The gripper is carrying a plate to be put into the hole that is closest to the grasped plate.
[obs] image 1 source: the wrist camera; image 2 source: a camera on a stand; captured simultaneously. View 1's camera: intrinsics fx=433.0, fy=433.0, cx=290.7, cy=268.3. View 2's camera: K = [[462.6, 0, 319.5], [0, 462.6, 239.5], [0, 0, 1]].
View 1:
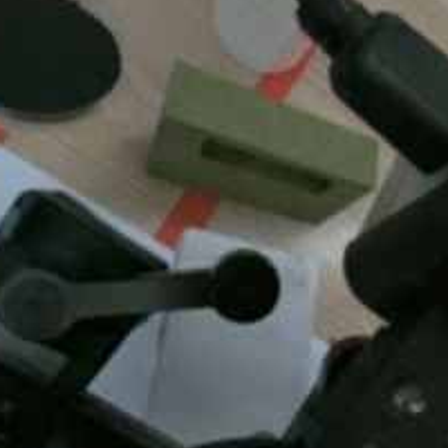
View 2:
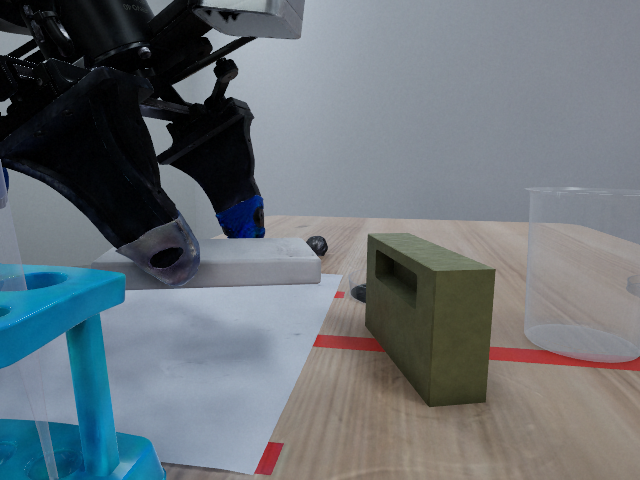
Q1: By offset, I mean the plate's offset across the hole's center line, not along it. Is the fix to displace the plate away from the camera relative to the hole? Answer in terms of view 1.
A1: Yes
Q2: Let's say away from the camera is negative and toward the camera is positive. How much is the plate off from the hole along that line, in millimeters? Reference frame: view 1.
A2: +10.9 mm
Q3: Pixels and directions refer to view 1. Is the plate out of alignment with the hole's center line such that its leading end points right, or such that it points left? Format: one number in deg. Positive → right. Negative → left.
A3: 0
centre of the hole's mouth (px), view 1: (268, 169)
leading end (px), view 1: (252, 245)
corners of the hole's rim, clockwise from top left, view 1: (206, 137), (336, 182), (319, 195), (197, 155)
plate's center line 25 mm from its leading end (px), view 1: (244, 301)
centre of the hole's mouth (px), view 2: (393, 275)
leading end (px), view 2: (311, 258)
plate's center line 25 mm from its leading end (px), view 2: (264, 259)
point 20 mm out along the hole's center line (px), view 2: (357, 277)
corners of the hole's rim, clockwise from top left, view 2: (376, 248), (417, 274), (415, 310), (375, 276)
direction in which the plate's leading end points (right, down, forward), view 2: [0.98, -0.01, 0.18]
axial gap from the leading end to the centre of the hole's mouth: 44.3 mm
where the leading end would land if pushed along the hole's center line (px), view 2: (391, 256)
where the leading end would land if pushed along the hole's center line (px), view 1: (266, 157)
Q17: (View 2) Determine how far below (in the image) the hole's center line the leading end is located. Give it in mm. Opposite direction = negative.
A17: -10.7
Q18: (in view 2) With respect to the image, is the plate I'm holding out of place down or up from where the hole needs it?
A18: up
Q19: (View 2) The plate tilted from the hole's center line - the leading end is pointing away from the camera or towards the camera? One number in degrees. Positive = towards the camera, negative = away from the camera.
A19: 0
